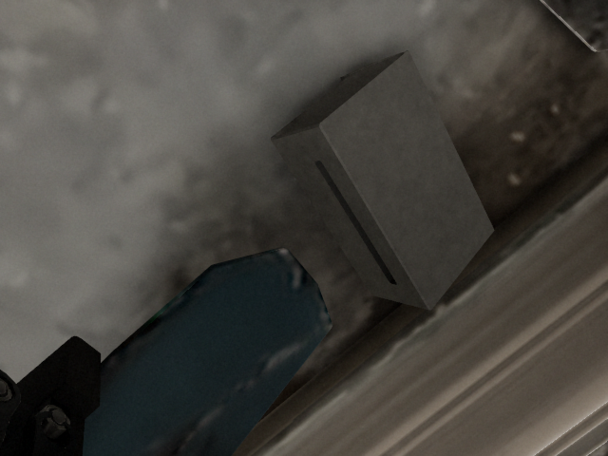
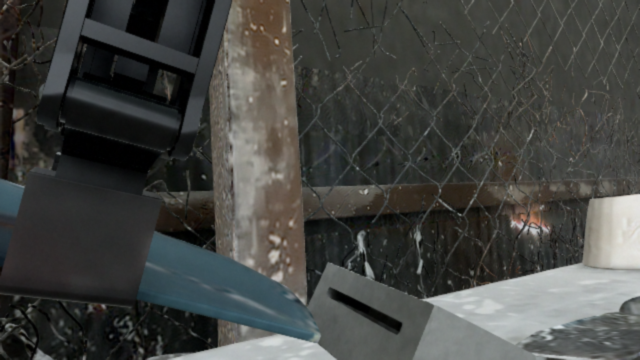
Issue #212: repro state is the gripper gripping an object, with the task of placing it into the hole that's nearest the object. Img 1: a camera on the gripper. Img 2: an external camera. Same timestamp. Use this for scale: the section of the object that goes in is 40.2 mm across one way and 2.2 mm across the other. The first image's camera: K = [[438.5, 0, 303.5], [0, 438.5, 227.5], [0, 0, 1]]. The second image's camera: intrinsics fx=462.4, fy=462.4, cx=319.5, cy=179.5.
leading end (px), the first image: (309, 272)
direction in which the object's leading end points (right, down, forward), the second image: [0.82, 0.39, 0.41]
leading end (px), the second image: (304, 308)
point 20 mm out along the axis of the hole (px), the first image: (306, 278)
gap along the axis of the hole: 16 mm

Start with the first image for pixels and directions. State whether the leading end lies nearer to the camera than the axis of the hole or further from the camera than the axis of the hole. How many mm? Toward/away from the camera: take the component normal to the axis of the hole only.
further, 6 mm

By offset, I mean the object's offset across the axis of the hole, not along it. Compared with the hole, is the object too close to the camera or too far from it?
Too far

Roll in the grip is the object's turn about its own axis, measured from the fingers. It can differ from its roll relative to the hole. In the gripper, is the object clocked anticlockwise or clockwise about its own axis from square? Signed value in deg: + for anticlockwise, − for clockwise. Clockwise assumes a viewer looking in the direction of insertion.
-6
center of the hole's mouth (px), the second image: (358, 307)
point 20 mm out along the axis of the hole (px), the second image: (298, 279)

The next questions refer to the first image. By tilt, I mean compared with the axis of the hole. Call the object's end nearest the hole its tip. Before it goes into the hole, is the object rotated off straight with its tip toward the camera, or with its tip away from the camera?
It's rotated with its tip toward the camera.

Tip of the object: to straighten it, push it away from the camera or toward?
Away
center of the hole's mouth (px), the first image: (358, 226)
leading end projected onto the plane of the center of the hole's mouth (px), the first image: (348, 232)

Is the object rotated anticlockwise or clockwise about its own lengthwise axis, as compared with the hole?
clockwise
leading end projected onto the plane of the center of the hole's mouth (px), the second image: (353, 330)

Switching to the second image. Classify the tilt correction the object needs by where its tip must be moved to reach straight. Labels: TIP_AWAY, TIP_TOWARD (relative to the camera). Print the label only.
TIP_TOWARD

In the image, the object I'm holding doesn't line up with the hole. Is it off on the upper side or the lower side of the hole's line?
lower
